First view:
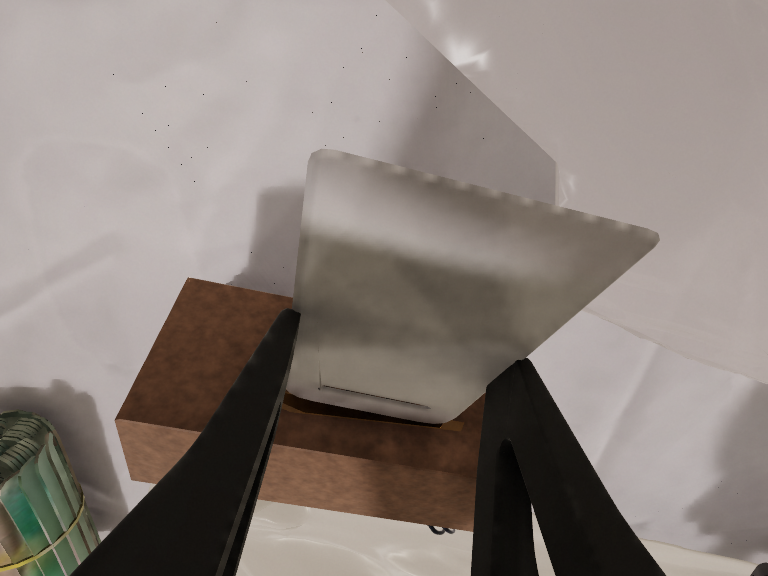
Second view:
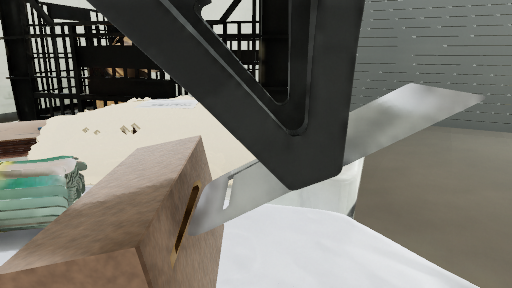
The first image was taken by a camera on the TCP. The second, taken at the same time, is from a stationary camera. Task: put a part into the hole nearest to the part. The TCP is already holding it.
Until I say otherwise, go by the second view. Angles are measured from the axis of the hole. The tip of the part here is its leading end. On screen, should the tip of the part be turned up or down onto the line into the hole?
up
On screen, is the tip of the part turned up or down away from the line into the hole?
down
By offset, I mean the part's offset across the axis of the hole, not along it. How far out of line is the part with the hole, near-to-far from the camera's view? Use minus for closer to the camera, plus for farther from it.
-1.5 mm
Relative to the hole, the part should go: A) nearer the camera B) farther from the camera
B
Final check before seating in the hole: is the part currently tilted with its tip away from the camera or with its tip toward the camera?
It is tilted with its tip 7° away from the camera.
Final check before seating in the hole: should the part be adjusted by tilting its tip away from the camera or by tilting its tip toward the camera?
It should be adjusted by tilting its tip 7° toward the camera.
